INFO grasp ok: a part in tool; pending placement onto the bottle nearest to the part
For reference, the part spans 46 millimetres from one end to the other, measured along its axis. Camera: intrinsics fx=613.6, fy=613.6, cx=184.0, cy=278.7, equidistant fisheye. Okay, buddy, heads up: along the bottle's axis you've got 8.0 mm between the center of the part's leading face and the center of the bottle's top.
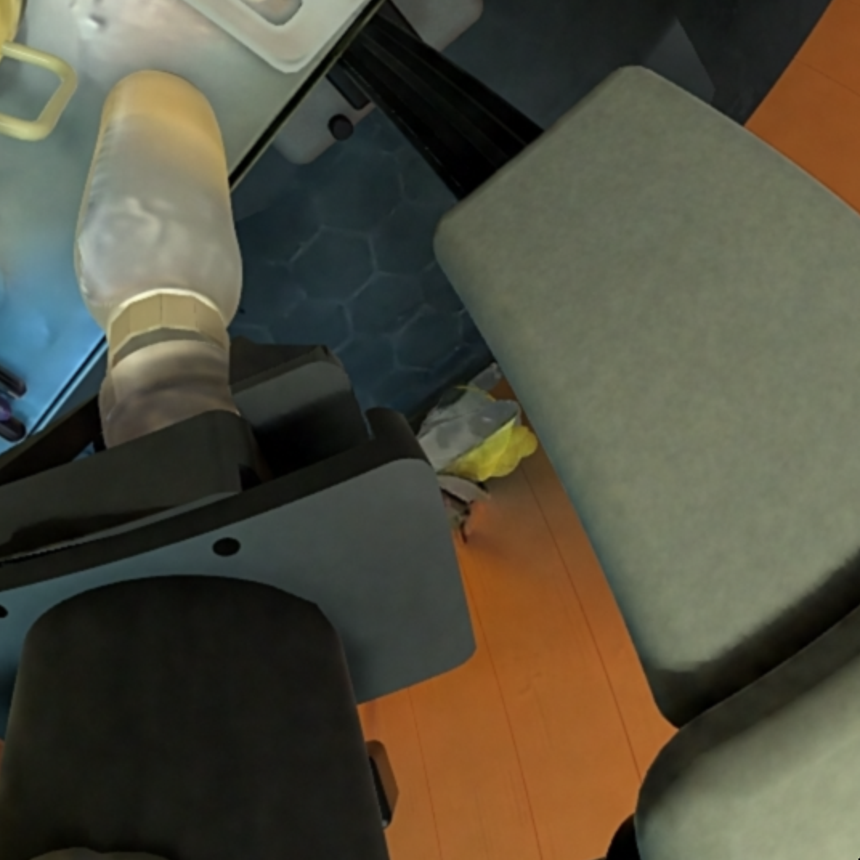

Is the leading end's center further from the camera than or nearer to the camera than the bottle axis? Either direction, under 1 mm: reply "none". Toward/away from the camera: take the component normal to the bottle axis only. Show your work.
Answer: Leading end at [171, 391], bottle at [169, 372]
Gap along the axis ≈ 8.0 mm
Pushed straight on, it lands at [170, 372]
Its miss has a component of 0.1 px further from the camera
Scale that way ≈ 2.3 px/mm
Offset = 0.1 / 2.3 = 0.0 mm
Final answer: none
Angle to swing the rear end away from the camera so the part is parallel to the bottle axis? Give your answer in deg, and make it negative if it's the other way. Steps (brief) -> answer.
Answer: If it were straight, the part would be seen about 47° from end-on
It's seen about 48° from end-on
Its rear end leans 48 - 47 = 1° further from the camera, so its leading end points nearer to the camera
Final answer: -1
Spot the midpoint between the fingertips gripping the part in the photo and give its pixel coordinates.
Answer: [174, 382]
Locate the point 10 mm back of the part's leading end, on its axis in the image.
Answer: [175, 416]
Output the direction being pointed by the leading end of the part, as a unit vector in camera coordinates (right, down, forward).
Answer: [-0.13, -0.60, 0.79]
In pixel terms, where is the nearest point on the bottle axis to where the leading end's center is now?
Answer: [170, 391]
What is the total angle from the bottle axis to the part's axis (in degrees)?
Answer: 5 degrees
